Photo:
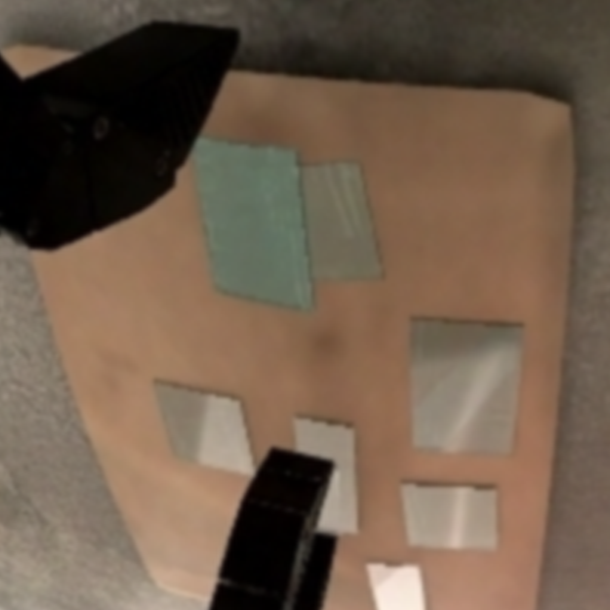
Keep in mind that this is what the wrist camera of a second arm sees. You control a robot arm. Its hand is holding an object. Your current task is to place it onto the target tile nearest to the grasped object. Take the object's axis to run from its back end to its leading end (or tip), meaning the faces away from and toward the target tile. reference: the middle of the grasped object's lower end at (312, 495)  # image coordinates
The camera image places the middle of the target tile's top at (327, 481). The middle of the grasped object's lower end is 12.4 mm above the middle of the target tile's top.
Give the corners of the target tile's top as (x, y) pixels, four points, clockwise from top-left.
(293, 416), (354, 427), (358, 535), (304, 525)
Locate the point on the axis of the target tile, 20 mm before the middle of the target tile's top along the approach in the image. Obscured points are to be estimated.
(317, 510)
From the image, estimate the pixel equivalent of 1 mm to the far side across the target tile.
1.2
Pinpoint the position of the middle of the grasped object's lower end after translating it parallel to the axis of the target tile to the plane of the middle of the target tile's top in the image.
(318, 477)
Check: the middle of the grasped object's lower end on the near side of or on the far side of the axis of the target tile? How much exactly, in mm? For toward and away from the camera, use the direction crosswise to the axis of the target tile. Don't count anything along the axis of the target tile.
Hard to tell from this view: probably between 6 mm to the near side and 5 mm to the far side. I'd look again from closer, or from another side.
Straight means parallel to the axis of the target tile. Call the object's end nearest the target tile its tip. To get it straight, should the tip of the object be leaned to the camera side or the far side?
Lean it 12° to the far side.
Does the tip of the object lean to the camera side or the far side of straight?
It leans to the camera side, by 12°.
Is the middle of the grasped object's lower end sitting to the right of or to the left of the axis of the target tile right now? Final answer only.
Left
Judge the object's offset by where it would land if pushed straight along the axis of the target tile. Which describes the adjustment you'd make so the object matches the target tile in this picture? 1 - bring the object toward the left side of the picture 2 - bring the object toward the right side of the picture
2
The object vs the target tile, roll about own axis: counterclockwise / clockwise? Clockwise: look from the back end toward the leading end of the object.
Clockwise
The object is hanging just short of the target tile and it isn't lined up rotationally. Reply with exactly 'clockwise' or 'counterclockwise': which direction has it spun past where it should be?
clockwise
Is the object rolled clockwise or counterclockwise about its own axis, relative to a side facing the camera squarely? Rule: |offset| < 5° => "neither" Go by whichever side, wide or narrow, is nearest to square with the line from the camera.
Counterclockwise
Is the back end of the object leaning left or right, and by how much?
Right, 5°
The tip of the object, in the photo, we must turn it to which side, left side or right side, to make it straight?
right
